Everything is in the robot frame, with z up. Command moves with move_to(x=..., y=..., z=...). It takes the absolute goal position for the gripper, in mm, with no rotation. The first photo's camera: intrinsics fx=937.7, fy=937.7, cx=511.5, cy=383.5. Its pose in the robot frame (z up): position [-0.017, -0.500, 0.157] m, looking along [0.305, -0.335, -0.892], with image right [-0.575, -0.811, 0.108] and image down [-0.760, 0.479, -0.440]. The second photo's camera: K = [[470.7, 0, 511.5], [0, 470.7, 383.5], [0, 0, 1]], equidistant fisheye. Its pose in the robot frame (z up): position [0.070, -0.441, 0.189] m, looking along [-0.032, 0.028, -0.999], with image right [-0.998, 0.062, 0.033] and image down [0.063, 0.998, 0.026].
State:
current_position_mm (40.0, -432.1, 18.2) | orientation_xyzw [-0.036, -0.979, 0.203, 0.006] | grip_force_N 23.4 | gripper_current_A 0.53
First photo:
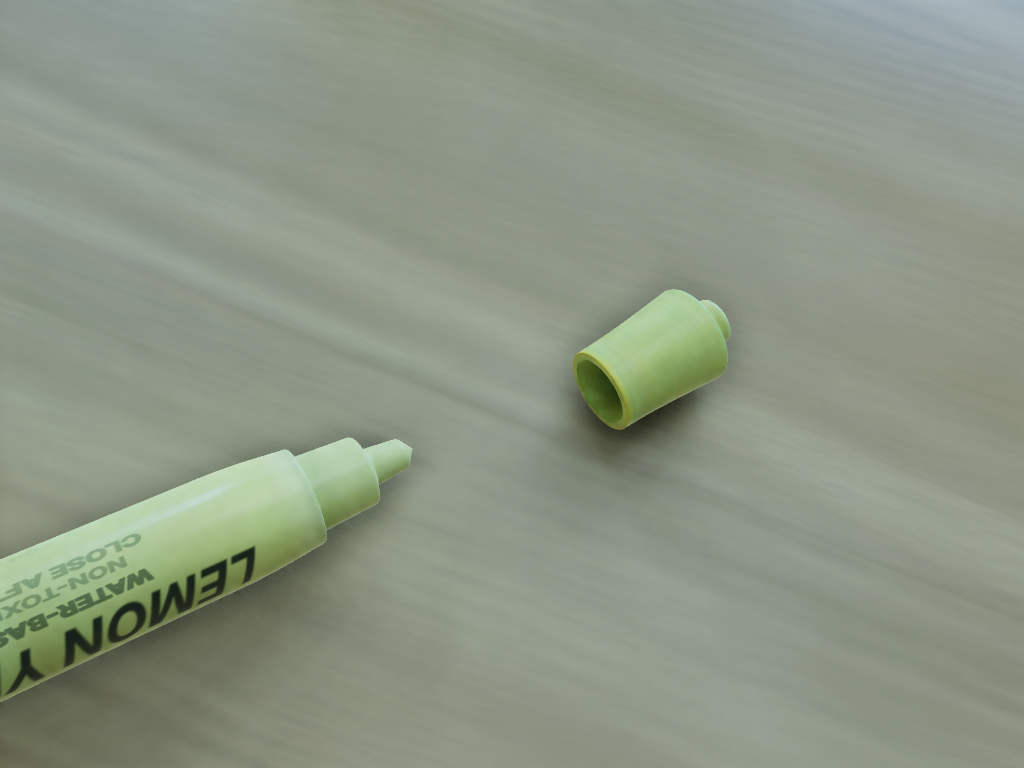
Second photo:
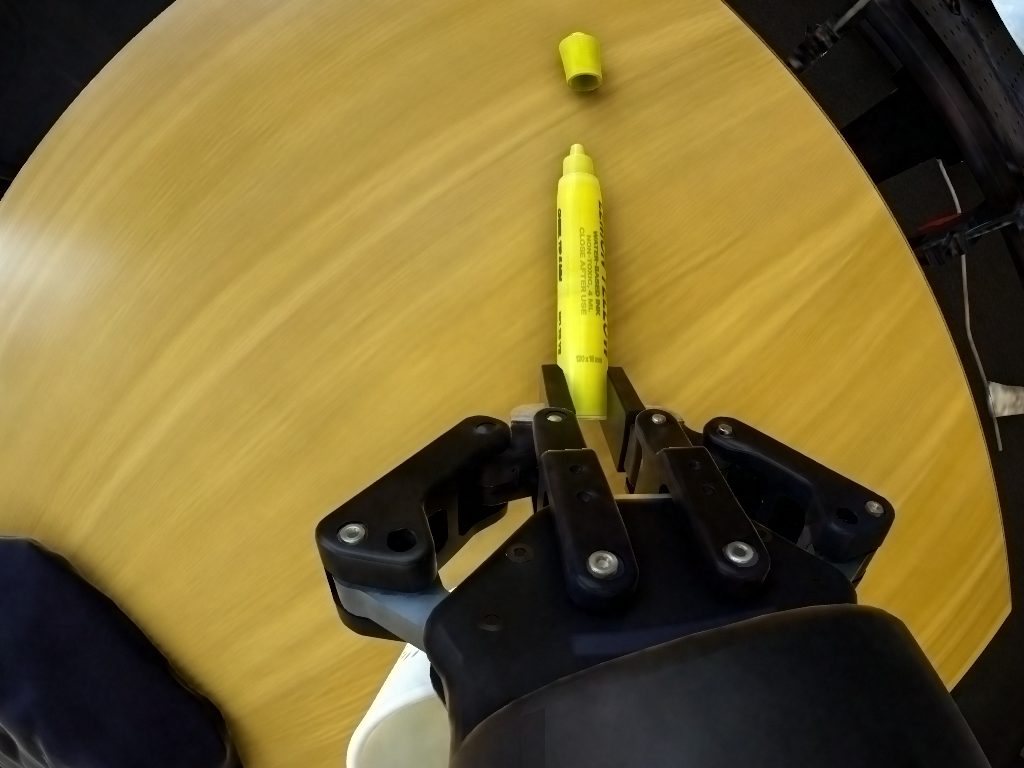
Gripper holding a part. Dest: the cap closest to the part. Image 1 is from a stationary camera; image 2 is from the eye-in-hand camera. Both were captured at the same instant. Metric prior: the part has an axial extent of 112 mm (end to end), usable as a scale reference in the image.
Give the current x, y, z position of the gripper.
(40.0, -432.1, 18.2)
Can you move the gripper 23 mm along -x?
move_to(x=17.0, y=-432.1, z=18.2)
